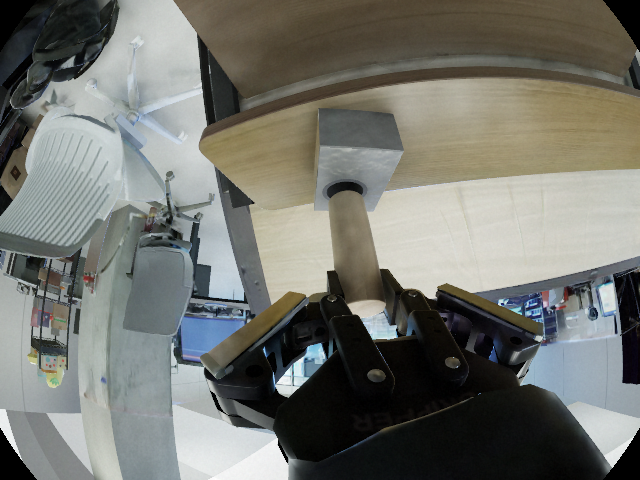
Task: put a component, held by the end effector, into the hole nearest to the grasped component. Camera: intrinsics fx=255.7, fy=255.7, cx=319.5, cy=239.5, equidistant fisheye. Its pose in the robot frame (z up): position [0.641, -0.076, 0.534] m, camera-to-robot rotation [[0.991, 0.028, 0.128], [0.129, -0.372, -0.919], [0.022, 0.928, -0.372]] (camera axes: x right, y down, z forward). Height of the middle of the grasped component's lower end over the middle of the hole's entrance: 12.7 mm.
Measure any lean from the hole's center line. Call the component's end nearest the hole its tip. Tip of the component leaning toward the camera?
No
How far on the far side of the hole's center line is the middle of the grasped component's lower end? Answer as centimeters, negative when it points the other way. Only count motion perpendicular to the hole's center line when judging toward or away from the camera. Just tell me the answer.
-0.26
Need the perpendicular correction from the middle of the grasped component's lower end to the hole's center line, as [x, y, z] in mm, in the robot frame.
[0.4, -2.6, 0.0]
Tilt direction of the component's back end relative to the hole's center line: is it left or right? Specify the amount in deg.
4° right
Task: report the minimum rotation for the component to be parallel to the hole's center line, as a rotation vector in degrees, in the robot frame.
[16, 0, 0]
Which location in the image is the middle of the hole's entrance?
[344, 192]
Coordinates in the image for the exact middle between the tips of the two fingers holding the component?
[356, 283]
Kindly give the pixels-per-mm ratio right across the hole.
1.2
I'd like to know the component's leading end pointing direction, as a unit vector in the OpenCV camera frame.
[-0.05, -0.79, 0.61]
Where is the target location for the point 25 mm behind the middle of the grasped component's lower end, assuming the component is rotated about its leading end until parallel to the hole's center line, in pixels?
[348, 232]
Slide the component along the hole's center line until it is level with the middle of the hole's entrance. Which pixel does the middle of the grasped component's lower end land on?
[345, 190]
